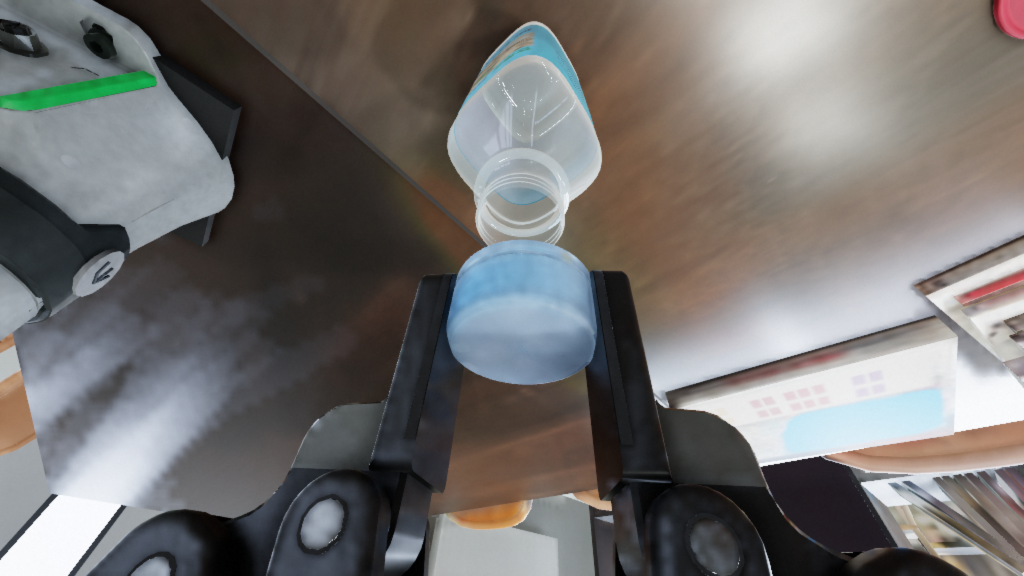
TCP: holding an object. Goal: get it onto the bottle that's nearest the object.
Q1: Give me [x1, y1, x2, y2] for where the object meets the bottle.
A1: [320, 90, 660, 430]
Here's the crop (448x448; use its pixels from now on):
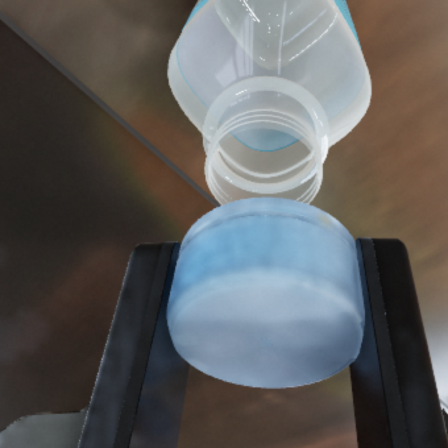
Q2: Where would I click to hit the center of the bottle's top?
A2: [263, 177]
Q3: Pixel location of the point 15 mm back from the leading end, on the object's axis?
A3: [265, 339]
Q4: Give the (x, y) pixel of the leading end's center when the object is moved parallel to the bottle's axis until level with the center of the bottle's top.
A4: [273, 168]
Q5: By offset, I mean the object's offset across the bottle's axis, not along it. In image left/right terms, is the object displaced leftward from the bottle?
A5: No
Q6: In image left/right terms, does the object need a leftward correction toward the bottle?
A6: Yes
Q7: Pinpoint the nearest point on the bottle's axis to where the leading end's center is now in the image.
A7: [256, 275]
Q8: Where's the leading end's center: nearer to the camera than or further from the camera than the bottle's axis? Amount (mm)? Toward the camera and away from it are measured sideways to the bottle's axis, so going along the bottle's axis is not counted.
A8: nearer, 2.6 mm
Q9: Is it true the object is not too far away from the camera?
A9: Yes
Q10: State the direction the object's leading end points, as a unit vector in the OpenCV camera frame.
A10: [0.06, -0.72, 0.69]
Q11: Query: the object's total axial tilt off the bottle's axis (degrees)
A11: 1°
